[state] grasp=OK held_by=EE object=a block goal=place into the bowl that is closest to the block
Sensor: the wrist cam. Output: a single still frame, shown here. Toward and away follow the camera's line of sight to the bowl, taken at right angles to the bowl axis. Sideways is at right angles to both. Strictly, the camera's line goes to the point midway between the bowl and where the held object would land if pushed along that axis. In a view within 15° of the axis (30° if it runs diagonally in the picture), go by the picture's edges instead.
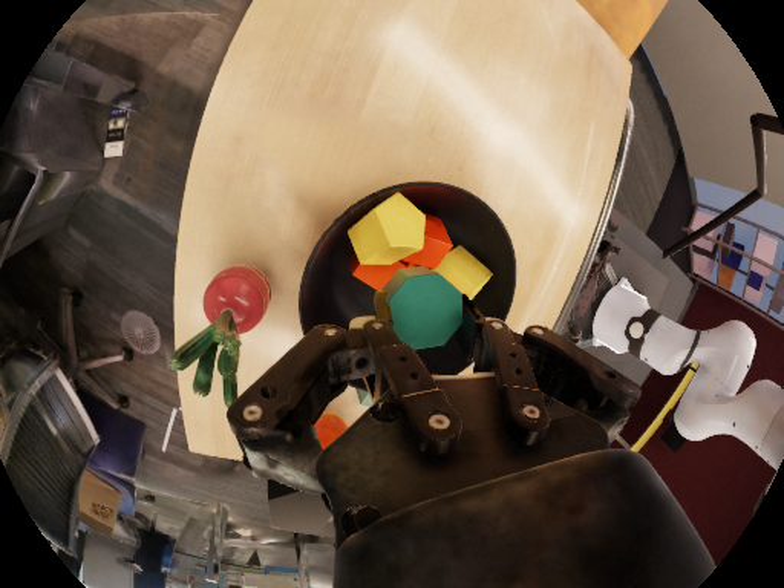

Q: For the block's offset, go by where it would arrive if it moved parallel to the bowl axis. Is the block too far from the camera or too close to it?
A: Too close to the camera, by 22.5 mm.

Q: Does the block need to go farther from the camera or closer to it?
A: Farther from the camera, by 22.5 mm.

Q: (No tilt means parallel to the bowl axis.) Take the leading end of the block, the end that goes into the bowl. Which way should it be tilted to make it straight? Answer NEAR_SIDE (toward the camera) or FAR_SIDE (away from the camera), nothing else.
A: NEAR_SIDE

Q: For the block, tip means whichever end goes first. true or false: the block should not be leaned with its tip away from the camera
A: true
